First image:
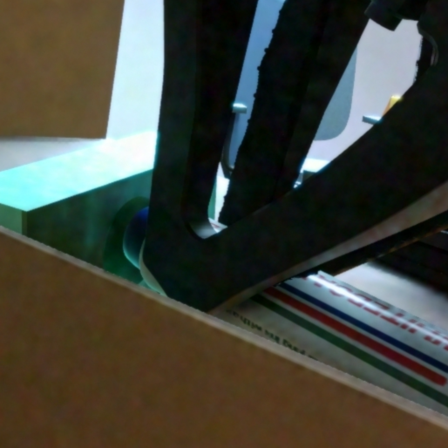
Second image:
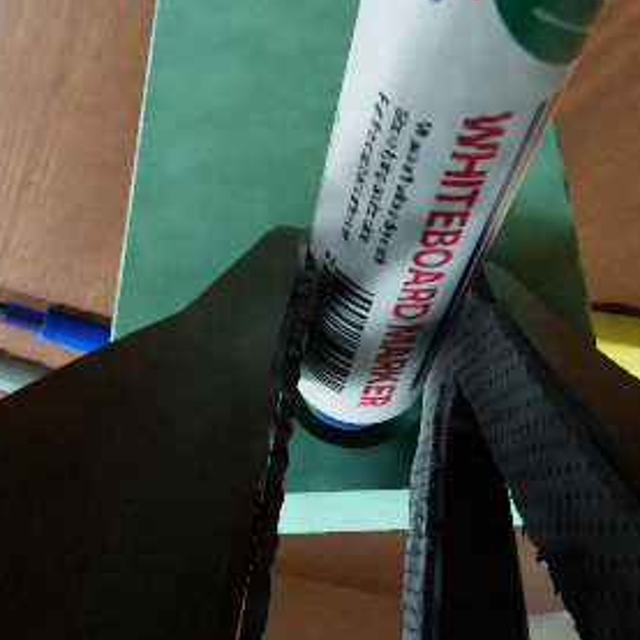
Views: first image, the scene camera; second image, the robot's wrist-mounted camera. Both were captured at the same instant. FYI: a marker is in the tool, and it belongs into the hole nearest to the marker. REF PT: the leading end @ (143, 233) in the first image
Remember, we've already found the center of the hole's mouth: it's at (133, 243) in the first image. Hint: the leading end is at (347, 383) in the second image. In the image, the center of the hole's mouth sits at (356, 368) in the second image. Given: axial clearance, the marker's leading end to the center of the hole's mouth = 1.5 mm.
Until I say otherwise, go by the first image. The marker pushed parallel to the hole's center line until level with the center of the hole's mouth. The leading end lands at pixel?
(136, 231)
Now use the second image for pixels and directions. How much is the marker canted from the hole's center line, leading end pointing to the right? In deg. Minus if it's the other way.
-13
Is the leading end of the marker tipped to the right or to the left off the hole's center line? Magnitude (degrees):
left, 13 deg
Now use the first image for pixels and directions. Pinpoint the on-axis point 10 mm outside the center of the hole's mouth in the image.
(176, 257)
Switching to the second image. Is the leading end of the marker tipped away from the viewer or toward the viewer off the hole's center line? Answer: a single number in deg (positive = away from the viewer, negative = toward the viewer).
-2
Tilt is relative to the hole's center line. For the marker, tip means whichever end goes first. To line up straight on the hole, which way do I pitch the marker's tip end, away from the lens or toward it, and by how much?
Away from the lens, 2°
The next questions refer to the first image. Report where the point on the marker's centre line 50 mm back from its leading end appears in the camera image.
(377, 360)
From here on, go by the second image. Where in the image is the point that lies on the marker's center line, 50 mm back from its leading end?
(435, 126)
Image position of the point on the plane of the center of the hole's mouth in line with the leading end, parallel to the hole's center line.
(348, 387)
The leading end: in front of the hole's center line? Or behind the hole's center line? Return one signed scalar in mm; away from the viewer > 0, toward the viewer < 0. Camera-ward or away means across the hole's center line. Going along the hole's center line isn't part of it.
-2
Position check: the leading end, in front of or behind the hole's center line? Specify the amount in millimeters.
in front, 2 mm
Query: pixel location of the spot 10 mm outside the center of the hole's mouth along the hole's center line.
(350, 337)
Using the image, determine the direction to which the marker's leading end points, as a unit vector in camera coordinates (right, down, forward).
[-0.14, 0.65, 0.74]
